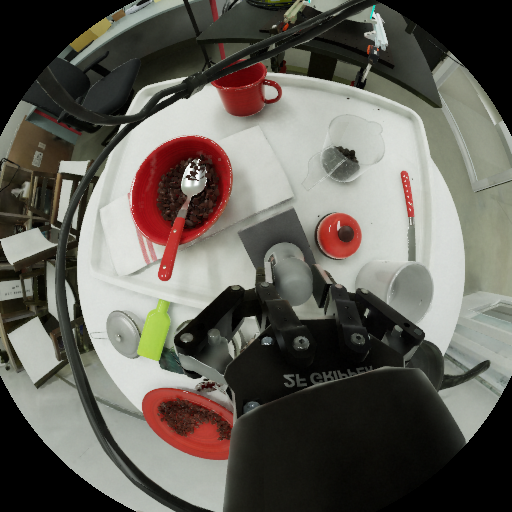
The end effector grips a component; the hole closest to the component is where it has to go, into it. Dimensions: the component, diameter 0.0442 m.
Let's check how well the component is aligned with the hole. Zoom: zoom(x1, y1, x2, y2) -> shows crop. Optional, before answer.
zoom(240, 210, 340, 310)
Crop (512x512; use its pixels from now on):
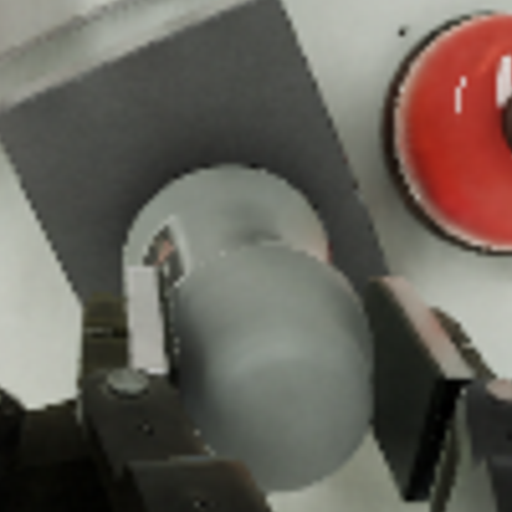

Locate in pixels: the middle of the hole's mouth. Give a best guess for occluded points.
[228, 263]

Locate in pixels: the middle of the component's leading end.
[225, 265]

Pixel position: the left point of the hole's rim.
[126, 273]

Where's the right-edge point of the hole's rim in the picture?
[331, 253]

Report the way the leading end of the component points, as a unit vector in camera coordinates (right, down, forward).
[0.00, -0.31, 0.95]

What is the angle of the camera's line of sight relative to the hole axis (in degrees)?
21 deg

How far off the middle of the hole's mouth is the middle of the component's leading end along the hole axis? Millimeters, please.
Hard to tell at this size: probably 0 to 9 mm. A closer look would settle it.

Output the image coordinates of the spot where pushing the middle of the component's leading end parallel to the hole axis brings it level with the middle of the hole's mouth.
[224, 254]
